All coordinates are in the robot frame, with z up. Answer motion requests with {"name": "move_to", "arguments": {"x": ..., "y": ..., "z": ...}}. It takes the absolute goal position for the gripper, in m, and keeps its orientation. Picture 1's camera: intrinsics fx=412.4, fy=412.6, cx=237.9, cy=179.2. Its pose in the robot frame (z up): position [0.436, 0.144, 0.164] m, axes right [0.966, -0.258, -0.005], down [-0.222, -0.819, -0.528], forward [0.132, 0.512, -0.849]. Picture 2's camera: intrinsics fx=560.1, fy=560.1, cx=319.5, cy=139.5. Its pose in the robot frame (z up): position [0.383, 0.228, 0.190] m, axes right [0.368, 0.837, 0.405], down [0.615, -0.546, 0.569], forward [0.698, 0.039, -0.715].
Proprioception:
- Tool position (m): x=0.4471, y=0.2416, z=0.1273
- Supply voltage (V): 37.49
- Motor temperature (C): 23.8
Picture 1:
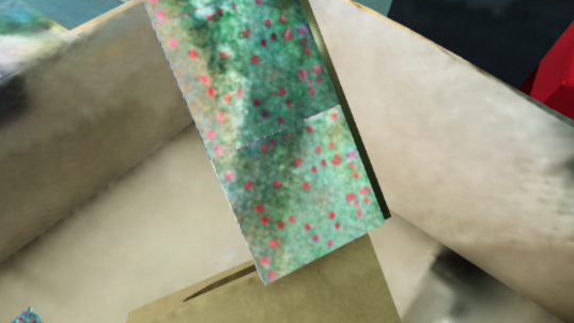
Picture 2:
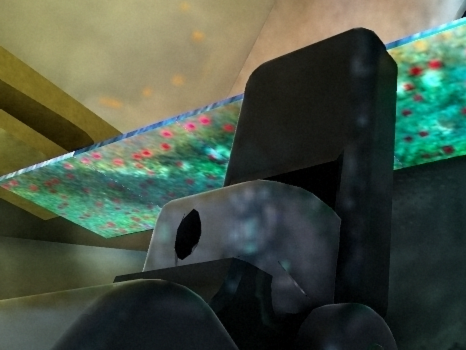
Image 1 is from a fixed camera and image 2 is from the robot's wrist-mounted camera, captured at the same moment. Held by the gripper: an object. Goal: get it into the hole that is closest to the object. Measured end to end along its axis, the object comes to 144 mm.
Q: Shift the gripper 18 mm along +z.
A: {"name": "move_to", "arguments": {"x": 0.4471, "y": 0.2416, "z": 0.1453}}

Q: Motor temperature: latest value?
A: 23.8 C
